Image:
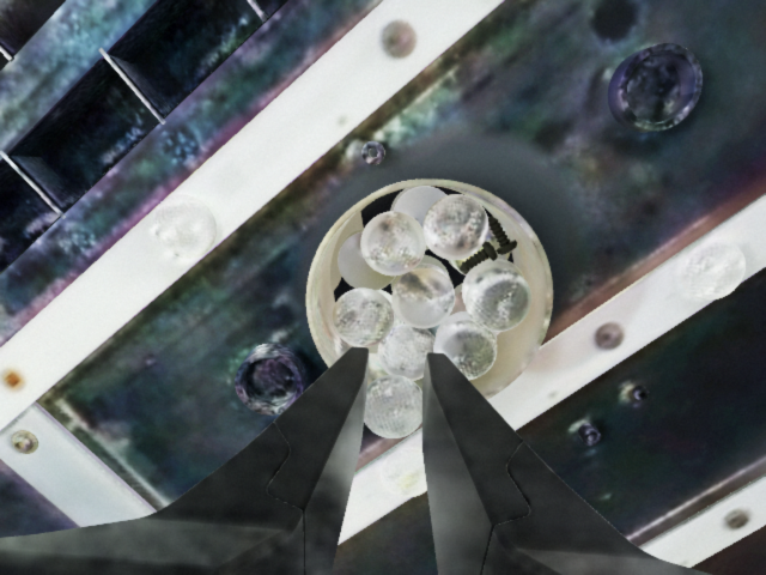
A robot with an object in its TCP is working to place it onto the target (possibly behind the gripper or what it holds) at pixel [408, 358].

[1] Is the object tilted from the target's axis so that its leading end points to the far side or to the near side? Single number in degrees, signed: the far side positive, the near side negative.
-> 7

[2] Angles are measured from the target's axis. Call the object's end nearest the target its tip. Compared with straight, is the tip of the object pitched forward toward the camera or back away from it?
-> The tip is pitched back away from the camera.

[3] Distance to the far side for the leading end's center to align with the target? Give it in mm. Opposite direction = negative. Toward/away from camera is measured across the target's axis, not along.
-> -8.0

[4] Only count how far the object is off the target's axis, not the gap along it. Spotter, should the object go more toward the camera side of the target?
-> Yes

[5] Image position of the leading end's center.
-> (392, 405)

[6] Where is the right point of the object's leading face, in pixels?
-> (426, 403)

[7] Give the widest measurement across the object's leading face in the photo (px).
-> 66 px

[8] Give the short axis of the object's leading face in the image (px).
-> 62 px

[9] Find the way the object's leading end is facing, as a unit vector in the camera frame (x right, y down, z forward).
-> [0.01, -0.17, 0.99]

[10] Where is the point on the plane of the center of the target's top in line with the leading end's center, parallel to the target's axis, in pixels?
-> (392, 388)
